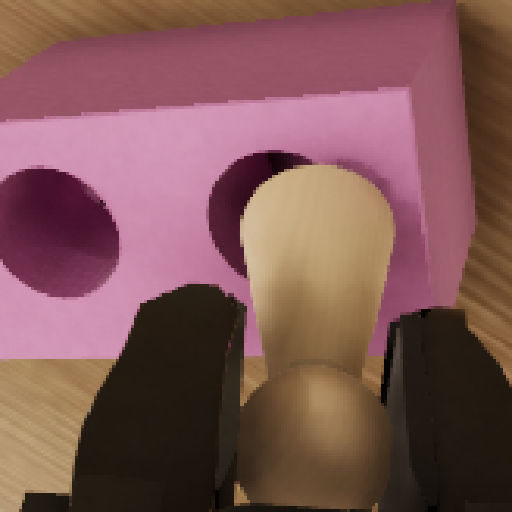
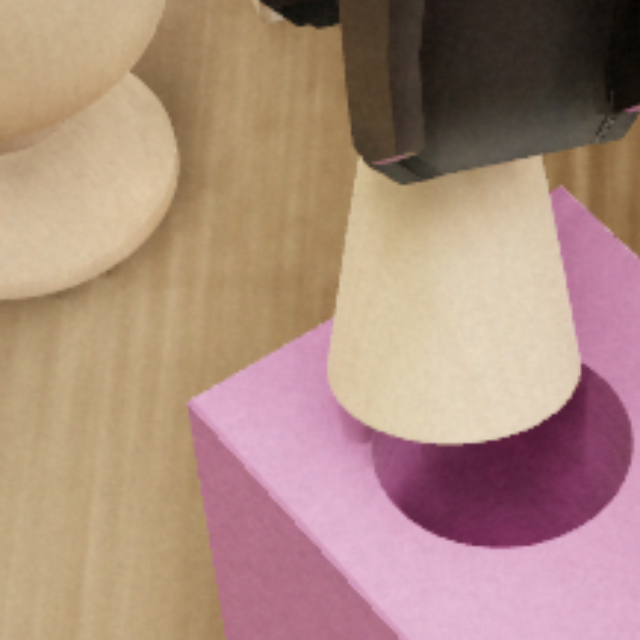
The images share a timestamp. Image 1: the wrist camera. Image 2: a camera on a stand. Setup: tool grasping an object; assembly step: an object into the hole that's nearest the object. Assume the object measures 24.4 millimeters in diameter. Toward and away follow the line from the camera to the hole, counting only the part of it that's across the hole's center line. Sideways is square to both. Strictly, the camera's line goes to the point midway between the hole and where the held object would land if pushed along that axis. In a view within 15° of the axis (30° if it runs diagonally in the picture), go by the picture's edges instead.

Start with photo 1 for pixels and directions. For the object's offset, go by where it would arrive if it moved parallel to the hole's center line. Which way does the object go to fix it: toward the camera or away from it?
Away from the camera, 4 mm.

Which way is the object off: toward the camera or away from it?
Toward the camera, 4 mm.

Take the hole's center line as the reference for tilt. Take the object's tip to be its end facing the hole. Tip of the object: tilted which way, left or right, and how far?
14.4° to the left

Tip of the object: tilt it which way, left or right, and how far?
14.4° to the right

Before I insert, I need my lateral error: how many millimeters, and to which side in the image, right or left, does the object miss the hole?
6 mm, right
